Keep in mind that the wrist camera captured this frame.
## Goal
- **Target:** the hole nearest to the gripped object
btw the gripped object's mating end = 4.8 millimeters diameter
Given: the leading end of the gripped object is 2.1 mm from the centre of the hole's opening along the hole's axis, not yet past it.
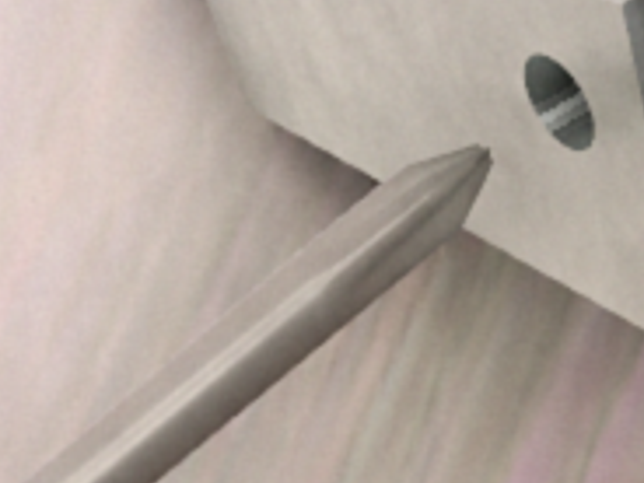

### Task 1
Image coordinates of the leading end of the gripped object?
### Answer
(487, 151)
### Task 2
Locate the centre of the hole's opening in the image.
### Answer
(558, 103)
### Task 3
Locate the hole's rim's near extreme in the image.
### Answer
(581, 89)
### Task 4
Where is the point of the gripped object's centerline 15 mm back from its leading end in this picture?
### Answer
(278, 325)
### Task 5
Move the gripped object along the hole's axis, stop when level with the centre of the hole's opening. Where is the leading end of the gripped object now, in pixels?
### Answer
(521, 130)
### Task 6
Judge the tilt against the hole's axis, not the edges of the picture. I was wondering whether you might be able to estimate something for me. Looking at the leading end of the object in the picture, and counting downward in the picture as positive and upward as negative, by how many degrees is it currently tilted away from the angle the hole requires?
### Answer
-10°
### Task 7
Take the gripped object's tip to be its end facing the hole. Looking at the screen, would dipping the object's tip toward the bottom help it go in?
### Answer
Yes
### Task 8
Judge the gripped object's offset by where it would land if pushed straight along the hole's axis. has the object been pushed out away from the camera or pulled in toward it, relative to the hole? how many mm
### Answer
pushed out away from the camera, 5.4 mm
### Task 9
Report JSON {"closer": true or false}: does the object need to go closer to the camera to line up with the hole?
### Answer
{"closer": true}
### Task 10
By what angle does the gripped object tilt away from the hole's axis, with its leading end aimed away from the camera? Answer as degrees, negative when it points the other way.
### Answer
+8
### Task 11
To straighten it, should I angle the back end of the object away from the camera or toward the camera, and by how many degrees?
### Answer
Away from the camera, 8 degrees
